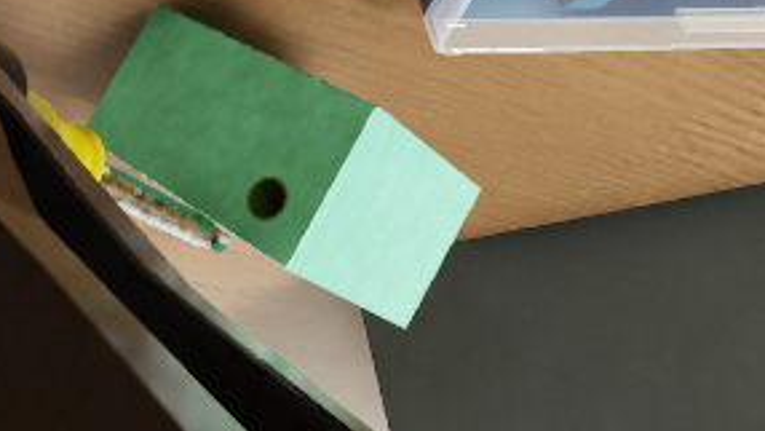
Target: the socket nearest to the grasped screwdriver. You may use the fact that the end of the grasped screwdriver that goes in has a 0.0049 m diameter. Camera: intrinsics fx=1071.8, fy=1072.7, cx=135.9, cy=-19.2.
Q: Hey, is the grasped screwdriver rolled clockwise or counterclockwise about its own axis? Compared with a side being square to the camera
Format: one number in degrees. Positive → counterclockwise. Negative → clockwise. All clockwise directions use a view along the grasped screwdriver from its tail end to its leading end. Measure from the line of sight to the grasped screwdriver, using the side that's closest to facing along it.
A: -6

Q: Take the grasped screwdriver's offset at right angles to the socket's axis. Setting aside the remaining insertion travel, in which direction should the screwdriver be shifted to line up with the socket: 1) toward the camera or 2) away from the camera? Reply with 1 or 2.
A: 1

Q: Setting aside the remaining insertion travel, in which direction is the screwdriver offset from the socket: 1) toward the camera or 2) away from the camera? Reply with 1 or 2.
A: 2

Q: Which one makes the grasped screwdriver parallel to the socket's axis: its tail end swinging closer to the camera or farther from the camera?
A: farther

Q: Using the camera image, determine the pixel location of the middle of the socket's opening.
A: (267, 198)

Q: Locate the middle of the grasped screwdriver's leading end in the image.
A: (226, 243)

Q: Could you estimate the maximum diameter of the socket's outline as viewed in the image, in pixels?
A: 41

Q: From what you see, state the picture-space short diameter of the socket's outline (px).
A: 34

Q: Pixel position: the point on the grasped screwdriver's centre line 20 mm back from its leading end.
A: (170, 215)

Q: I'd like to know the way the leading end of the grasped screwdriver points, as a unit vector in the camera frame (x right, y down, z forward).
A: [0.49, 0.40, 0.77]

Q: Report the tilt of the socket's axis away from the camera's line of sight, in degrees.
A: 34

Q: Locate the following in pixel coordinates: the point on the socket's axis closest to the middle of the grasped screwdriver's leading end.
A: (261, 195)

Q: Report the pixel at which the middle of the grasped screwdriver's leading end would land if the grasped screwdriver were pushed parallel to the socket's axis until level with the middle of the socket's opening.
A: (232, 246)
